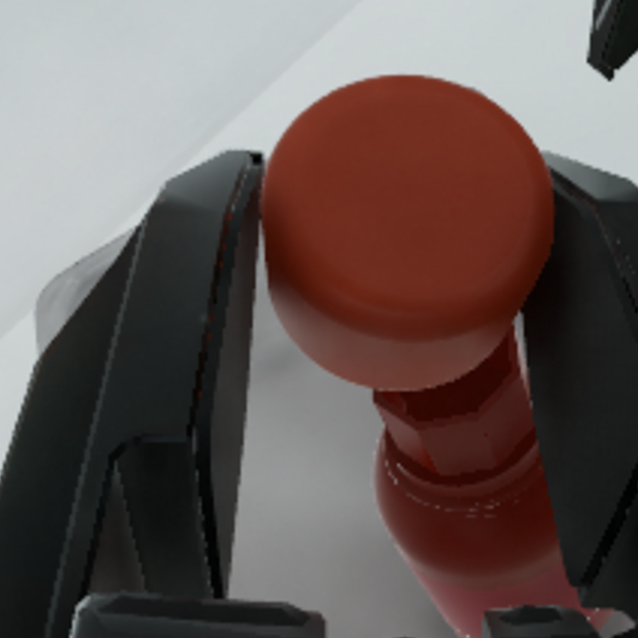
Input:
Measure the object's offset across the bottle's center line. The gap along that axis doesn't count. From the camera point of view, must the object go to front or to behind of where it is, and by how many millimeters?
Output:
To behind, 12.2 mm
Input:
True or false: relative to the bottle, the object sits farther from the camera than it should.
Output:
False
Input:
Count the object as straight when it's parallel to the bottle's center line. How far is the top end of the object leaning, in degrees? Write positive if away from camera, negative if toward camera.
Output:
-23.8°
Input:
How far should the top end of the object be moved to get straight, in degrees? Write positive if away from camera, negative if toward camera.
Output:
+23.8°
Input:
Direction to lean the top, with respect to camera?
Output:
Away from the camera.
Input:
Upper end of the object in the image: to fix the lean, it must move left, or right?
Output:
left
